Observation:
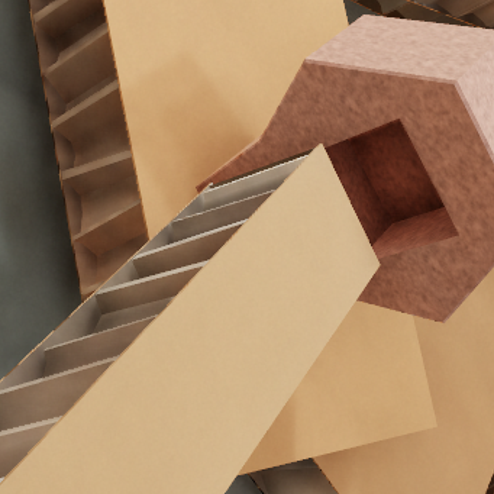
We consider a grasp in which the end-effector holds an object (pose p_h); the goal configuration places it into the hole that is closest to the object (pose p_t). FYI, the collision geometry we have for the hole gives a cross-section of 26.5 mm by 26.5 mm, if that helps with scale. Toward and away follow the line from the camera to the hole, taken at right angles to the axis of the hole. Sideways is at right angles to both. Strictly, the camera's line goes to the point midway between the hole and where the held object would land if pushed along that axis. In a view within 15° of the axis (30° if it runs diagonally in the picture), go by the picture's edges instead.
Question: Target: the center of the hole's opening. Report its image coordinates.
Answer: (375, 196)
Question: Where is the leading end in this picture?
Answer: (293, 223)
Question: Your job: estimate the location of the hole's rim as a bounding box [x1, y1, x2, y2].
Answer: [296, 118, 459, 266]
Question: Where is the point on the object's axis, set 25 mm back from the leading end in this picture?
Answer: (239, 285)
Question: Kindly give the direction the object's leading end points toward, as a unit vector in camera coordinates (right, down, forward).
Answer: [0.46, -0.47, 0.75]
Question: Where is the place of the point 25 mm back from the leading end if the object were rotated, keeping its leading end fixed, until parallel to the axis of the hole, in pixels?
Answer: (225, 287)
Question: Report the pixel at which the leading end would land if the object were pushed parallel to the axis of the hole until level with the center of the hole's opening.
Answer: (348, 170)
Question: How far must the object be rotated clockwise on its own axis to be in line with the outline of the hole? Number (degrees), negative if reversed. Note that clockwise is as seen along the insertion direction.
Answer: -3
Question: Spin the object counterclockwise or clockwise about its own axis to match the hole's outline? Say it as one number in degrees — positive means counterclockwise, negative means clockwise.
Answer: 3
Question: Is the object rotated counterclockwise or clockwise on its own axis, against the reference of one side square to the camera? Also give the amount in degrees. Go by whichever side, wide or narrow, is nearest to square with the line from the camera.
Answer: 27° clockwise
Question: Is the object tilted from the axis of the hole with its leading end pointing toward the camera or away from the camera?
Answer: Away
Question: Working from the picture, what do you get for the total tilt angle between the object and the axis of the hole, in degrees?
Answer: 7
